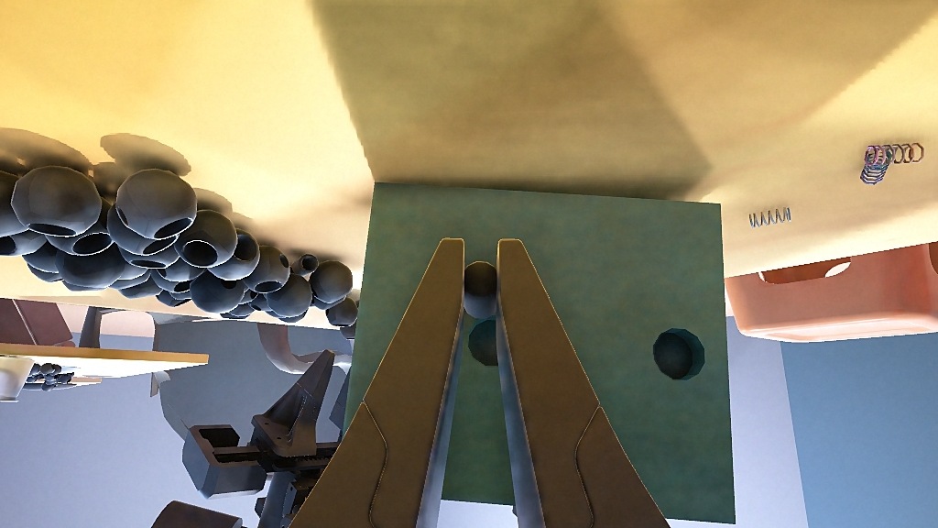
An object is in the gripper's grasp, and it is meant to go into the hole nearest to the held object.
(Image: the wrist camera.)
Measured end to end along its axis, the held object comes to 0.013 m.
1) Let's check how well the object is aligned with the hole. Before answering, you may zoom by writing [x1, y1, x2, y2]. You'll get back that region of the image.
[410, 240, 560, 390]
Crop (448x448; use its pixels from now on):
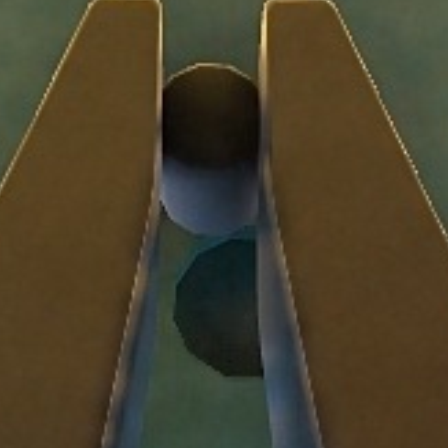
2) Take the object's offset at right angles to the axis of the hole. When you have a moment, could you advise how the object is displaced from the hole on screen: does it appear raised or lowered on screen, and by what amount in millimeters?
Raised, 5.4 mm
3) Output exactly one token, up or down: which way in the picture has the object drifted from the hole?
up
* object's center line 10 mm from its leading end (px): (210, 130)
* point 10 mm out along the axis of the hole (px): (250, 286)
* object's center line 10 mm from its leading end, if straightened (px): (213, 159)
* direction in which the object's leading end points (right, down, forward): [0.04, 0.44, 0.90]
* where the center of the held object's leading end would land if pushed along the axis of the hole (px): (211, 236)
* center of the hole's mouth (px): (247, 300)
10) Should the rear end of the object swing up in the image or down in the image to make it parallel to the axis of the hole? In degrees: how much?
down, 11.4°
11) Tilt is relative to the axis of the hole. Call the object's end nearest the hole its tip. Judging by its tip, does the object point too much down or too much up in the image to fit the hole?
down
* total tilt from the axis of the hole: 11.4°
